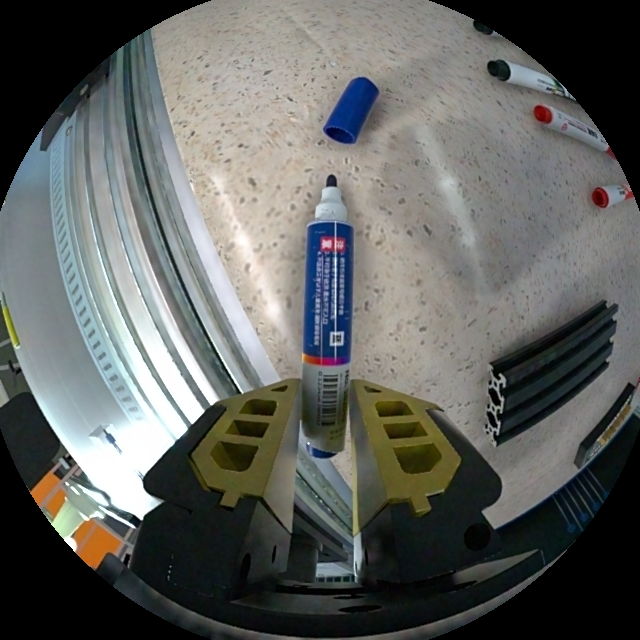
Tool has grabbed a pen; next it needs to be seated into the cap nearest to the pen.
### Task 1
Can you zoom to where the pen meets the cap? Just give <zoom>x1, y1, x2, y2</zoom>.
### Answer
<zoom>260, 80, 410, 230</zoom>
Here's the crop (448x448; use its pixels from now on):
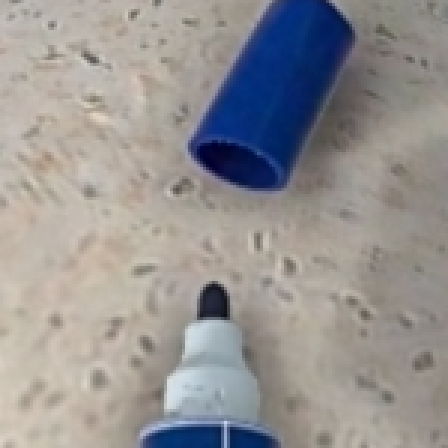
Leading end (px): (214, 282)
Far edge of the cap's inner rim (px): (230, 181)
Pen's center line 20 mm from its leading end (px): (211, 411)
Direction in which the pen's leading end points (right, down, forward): [0.03, -0.99, -0.10]
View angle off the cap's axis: 63°
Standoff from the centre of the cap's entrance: 20 mm
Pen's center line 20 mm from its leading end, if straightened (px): (159, 407)
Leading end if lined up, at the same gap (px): (185, 272)
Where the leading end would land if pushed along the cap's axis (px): (265, 174)
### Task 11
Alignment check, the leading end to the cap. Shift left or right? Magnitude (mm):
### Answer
Left, 4 mm
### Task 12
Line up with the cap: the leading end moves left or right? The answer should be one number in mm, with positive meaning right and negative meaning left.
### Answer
-4
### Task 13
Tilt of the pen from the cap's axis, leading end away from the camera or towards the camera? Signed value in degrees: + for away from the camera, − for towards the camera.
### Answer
15
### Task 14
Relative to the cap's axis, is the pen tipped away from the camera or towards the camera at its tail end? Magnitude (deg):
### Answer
Towards, 15°
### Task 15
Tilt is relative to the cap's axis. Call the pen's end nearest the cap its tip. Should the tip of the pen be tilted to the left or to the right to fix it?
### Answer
The tip should be tilted to the right.
